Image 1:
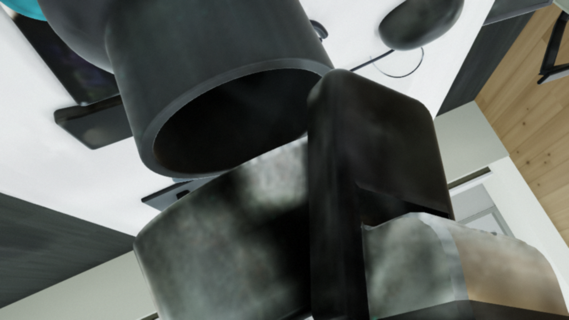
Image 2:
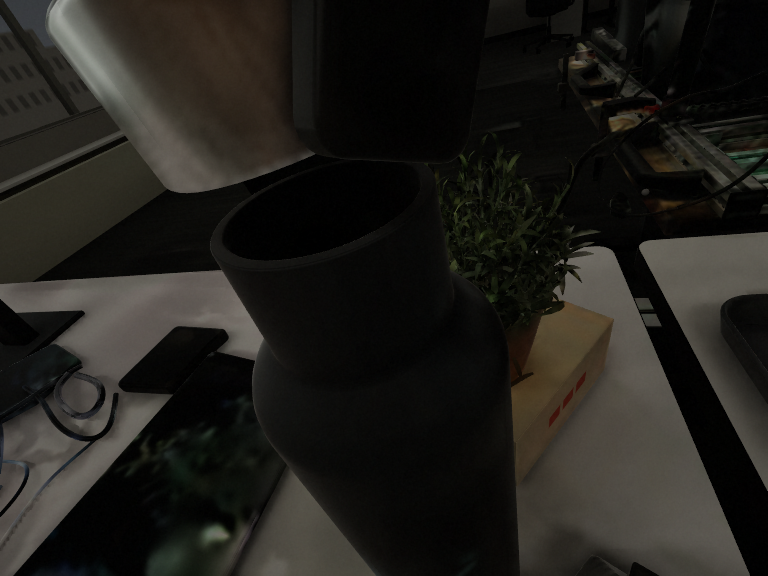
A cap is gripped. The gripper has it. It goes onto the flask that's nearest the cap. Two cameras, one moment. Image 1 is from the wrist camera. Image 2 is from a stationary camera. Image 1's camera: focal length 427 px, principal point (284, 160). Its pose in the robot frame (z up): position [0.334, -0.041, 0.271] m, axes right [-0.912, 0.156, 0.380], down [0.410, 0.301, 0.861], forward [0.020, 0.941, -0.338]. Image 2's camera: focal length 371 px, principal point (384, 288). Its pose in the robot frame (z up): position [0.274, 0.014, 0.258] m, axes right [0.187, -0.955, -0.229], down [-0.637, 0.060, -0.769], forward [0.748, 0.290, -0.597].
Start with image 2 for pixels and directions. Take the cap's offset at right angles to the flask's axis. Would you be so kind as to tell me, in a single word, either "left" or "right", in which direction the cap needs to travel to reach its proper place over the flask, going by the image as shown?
left

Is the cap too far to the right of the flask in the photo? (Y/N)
Y

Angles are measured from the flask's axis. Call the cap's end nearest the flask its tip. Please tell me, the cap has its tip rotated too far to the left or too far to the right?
Too far to the right.

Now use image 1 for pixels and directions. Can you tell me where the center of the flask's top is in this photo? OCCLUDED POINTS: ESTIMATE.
(246, 128)

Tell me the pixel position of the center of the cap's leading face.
(266, 190)

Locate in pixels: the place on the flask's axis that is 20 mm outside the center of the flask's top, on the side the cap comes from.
(278, 207)

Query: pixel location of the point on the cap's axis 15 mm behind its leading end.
(297, 257)

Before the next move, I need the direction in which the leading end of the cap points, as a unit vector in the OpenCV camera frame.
[-0.43, -0.87, 0.23]

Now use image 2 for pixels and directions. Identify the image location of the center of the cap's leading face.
(311, 112)

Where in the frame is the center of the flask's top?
(321, 200)

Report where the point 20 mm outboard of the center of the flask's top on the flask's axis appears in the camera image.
(283, 98)

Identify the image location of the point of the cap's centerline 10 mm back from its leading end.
(283, 51)

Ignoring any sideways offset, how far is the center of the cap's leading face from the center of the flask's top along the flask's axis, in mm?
16.7 mm

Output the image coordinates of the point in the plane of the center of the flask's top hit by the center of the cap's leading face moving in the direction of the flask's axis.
(338, 196)

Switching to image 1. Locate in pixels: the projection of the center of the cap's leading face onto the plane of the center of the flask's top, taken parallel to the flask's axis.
(238, 124)
